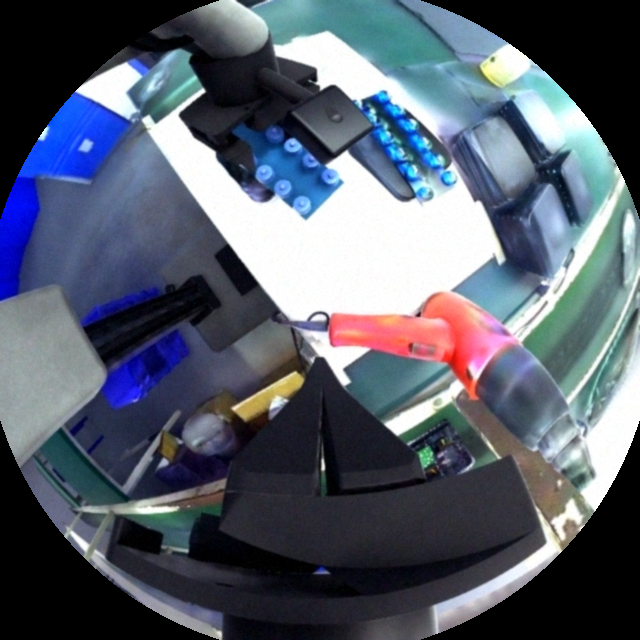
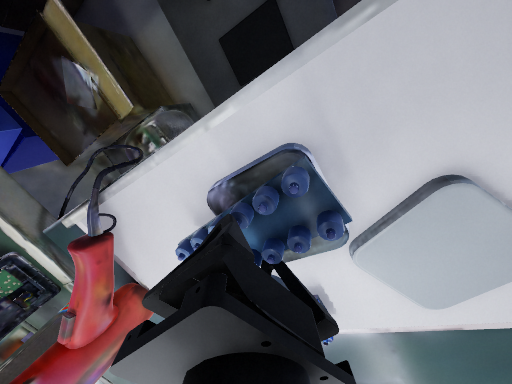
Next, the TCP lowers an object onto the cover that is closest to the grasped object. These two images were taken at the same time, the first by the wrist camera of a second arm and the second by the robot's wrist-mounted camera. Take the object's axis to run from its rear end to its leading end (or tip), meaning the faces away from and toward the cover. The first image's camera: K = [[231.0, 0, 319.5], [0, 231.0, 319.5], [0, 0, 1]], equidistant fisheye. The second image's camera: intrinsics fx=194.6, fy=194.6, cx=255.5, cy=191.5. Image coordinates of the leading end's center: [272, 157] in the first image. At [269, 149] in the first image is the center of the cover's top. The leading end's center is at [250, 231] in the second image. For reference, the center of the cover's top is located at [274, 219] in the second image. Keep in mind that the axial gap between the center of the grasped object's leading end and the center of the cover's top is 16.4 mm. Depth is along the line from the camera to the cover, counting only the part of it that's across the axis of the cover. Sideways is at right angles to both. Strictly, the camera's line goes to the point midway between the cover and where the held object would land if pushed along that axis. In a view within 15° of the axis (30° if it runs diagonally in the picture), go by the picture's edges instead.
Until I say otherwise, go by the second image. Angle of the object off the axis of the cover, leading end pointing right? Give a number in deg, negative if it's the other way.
2
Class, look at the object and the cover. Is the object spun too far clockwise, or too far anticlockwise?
anticlockwise
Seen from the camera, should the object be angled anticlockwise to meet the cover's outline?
No
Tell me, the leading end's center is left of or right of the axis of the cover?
left
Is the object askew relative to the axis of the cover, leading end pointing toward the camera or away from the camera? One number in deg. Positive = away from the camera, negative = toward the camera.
-1
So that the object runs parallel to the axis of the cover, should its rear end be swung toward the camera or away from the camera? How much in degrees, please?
toward, 1°
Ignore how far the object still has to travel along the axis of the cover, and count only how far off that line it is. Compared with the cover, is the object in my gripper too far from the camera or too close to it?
It's too far from the camera.
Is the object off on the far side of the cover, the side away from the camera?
Yes
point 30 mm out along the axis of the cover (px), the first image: [264, 138]
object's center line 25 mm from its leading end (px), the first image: [268, 149]
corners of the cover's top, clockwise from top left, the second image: [198, 195], [300, 139], [356, 244], [257, 271]
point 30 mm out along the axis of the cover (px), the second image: [269, 239]
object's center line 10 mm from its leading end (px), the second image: [247, 237]
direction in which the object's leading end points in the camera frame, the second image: [0.26, -0.46, 0.85]
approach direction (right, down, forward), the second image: [0.22, -0.46, 0.86]
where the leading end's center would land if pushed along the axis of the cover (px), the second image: [254, 221]
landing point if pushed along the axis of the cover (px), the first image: [274, 162]
